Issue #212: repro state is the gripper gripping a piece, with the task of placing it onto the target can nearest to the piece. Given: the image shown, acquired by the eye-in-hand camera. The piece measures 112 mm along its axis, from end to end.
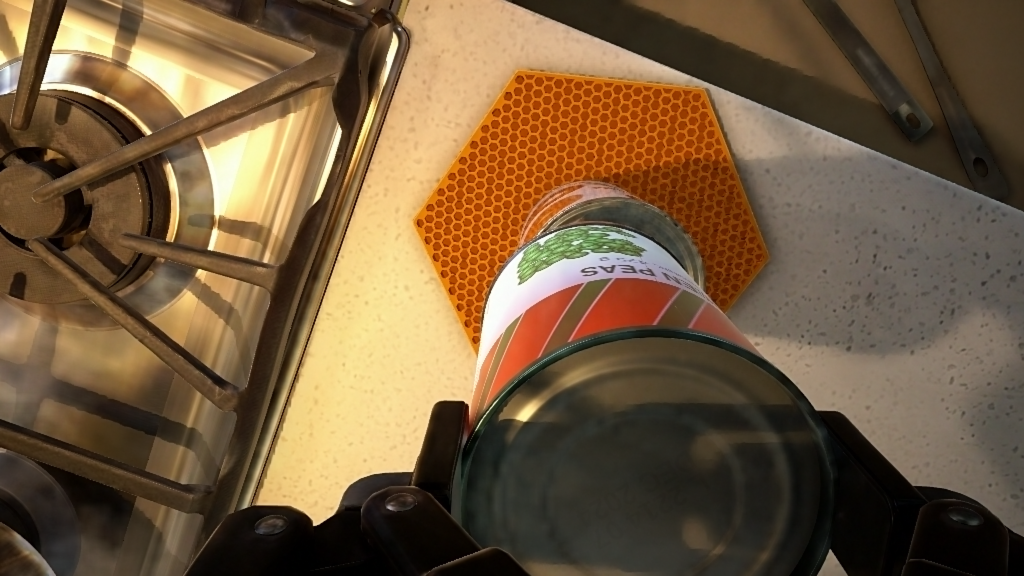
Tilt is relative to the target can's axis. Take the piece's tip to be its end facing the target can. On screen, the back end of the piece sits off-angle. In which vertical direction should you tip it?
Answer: Up
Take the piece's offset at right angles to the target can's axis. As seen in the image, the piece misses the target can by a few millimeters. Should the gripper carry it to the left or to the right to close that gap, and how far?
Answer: To the right, 11.3 mm
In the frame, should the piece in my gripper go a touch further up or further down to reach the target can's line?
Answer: up
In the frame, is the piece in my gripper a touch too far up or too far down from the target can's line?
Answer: down
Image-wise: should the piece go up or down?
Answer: Up
